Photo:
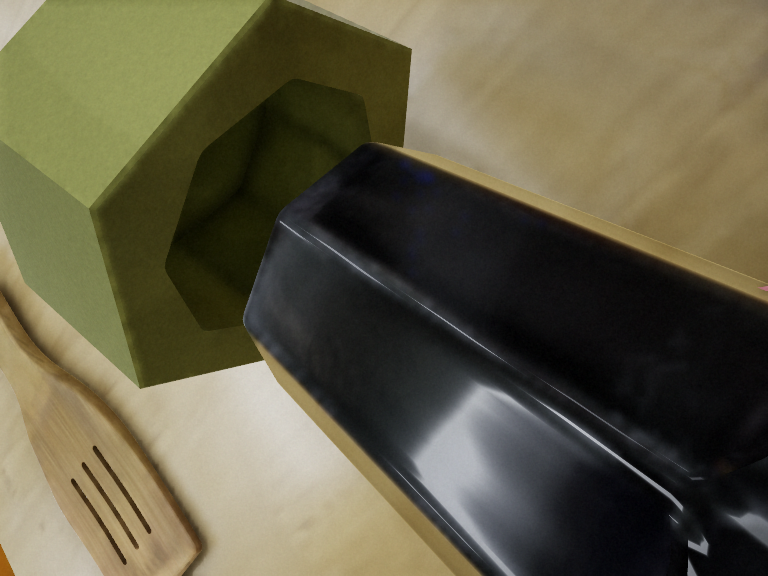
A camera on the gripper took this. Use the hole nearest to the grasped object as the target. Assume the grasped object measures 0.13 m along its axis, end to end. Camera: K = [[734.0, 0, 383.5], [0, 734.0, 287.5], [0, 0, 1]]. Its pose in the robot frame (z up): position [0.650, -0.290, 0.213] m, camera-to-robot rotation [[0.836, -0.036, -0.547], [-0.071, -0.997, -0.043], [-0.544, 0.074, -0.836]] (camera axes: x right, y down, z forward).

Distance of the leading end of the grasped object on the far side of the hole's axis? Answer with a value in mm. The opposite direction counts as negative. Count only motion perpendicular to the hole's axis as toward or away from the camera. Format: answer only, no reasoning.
-5.7
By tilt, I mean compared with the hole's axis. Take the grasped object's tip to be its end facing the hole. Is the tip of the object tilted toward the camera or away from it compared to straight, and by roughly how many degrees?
Away from the camera, 7°
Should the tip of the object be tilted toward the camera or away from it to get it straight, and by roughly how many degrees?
Toward the camera, 7°
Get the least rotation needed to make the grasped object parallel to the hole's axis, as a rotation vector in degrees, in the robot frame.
[3, 6, -2]
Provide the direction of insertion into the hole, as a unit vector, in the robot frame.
[-0.85, 0.52, 0.00]
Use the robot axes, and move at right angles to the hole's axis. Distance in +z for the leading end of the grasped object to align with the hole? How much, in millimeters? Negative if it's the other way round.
-5.7
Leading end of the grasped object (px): (353, 266)
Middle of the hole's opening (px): (283, 213)
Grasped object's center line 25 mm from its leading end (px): (448, 330)
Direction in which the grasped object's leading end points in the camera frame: [-0.69, -0.47, 0.55]
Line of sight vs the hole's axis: 54°
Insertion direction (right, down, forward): [-0.75, -0.49, 0.44]
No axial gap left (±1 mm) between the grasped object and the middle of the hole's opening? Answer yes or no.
No
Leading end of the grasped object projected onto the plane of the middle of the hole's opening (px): (266, 209)
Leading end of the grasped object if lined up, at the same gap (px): (368, 268)
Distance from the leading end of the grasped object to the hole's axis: 5.8 mm
